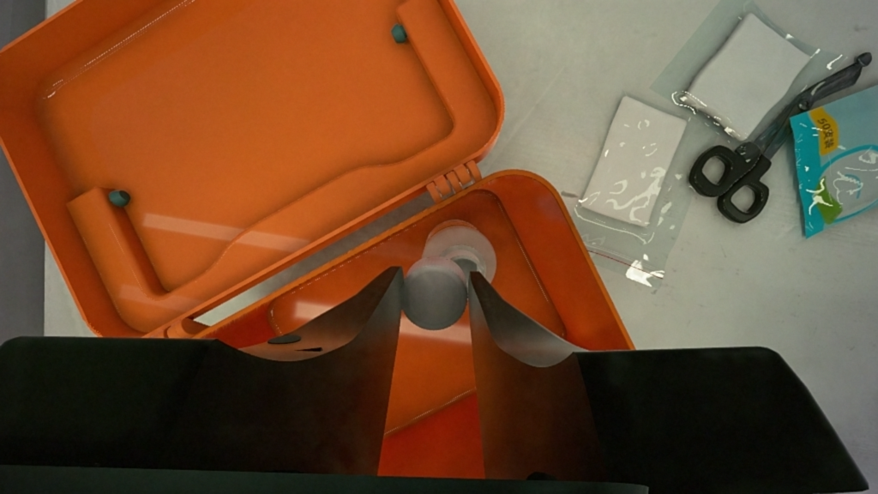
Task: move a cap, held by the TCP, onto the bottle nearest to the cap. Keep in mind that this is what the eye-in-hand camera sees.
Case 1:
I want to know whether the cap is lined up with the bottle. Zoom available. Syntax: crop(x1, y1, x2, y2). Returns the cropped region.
crop(300, 190, 490, 380)
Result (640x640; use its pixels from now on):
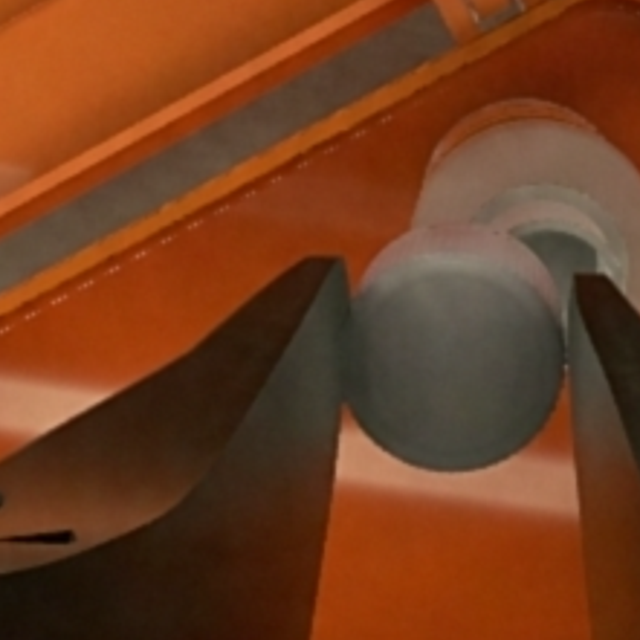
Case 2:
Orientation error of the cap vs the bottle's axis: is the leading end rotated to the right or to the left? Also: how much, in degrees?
1° right
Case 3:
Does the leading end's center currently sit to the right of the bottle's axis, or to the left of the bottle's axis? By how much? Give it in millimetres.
13.4 mm left
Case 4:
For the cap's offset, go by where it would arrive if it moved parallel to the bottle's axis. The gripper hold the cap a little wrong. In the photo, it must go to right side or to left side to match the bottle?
Right side
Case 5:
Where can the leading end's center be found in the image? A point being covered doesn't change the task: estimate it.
[457, 324]
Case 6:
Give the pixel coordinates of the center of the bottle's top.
[548, 295]
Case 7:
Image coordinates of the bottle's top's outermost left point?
[470, 295]
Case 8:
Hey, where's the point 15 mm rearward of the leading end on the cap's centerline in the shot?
[452, 354]
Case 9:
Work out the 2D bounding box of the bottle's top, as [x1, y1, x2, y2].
[471, 219, 625, 369]
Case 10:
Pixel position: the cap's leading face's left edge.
[352, 323]
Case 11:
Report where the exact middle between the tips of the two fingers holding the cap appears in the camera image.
[451, 247]
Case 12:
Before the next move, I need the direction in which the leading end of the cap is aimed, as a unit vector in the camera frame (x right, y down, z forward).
[0.03, -0.13, 0.99]
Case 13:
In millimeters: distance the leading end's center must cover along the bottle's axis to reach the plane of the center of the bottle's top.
Hard to tell when looking along the axis: probably 8 to 28 mm. A look from the side would help.
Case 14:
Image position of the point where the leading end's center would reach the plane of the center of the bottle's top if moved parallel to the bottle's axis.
[458, 293]
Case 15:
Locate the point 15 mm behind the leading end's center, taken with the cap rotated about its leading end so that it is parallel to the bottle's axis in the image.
[455, 355]
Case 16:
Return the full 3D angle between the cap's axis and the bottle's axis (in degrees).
2
